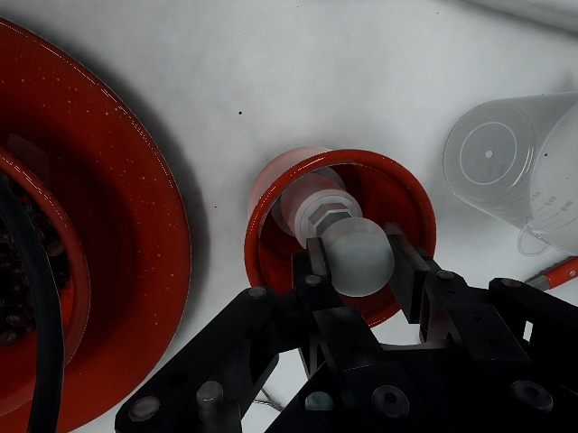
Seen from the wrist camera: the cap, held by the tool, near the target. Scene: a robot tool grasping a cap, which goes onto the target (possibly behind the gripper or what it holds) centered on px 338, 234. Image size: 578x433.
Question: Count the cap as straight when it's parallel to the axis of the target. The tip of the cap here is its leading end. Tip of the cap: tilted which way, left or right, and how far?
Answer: 8° to the right

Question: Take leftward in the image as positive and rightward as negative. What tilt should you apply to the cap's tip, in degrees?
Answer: 8°

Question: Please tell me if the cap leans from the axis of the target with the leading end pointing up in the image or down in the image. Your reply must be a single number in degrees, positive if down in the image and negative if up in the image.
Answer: -4

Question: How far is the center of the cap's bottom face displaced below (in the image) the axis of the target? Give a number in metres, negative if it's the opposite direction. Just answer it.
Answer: 0.0023

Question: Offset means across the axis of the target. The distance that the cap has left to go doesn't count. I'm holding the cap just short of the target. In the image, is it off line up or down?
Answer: down
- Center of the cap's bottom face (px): (352, 250)
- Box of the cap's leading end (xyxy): [316, 217, 388, 282]
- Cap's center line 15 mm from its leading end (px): (359, 266)
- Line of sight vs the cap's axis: 28°
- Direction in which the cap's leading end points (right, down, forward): [-0.03, -0.35, 0.94]
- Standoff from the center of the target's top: 0.0169 m
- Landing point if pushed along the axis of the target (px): (341, 238)
